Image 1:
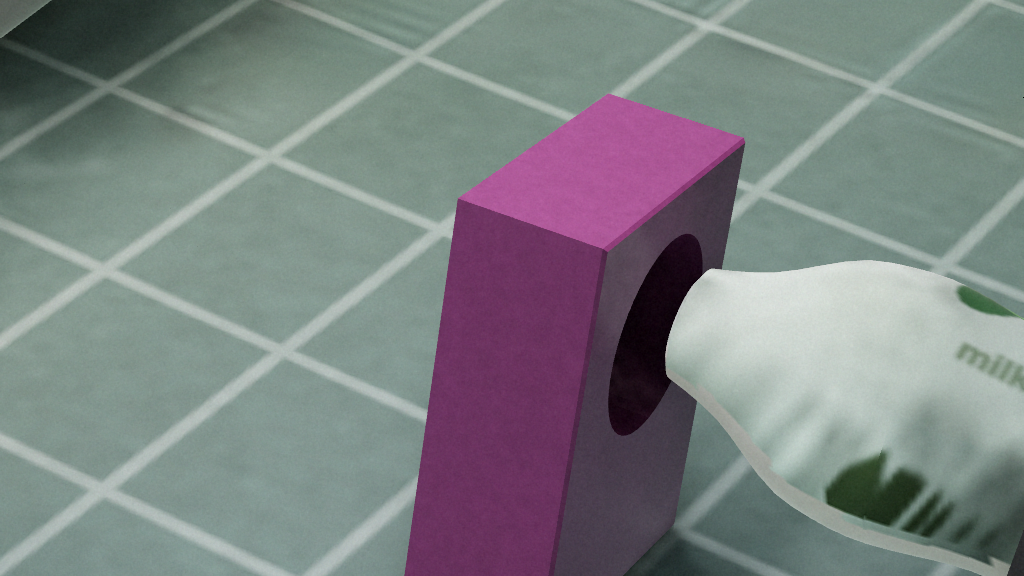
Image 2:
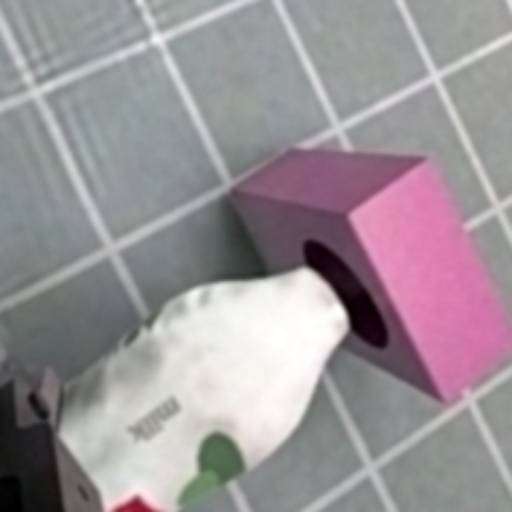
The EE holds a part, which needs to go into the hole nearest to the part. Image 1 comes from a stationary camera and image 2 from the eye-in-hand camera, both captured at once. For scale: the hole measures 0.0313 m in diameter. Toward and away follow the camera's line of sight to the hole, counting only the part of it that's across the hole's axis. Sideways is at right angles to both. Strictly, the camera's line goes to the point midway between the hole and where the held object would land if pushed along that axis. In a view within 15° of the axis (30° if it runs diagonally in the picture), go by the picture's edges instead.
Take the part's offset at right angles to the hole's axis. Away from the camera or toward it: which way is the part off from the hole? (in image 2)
toward
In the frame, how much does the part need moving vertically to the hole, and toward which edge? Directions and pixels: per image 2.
1.6 mm, toward the bottom edge
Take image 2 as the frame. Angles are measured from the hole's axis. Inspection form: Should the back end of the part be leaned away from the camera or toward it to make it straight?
The back end should be leaned 4° toward the camera.
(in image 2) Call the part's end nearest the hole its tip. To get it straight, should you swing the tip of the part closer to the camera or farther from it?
farther
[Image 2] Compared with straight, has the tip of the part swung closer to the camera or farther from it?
closer
